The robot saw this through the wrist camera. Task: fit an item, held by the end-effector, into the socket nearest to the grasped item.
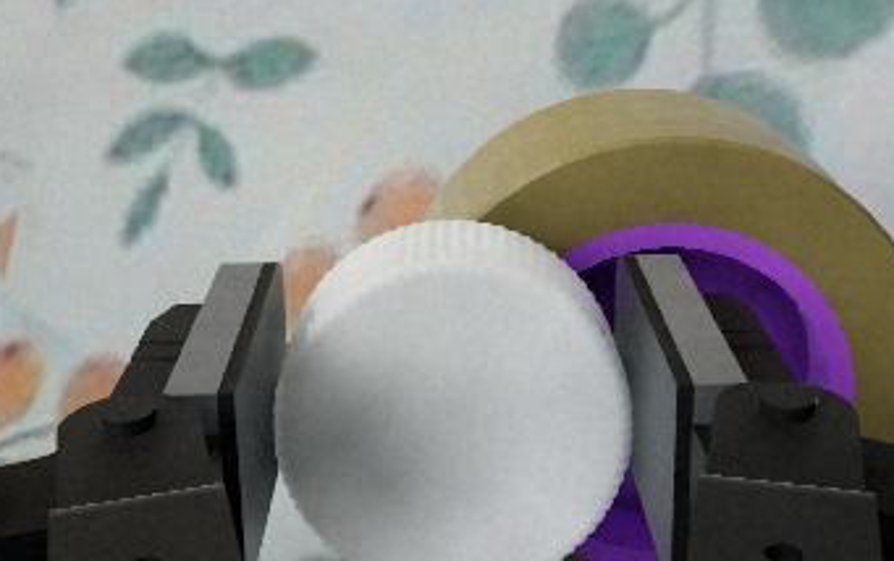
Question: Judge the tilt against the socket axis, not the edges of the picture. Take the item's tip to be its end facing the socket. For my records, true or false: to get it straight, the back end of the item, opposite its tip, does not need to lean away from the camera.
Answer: False
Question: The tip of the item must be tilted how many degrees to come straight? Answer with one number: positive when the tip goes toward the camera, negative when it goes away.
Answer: +2.7°
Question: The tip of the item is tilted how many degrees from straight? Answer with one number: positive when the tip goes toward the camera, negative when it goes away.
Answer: -2.7°
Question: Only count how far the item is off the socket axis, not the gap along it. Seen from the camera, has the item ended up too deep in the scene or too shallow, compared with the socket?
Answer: Too shallow
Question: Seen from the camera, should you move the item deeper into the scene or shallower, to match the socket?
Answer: Deeper
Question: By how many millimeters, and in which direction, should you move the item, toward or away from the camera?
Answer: 10 mm away from the camera
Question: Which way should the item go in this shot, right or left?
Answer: It should go right.
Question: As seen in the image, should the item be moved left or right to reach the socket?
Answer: Right
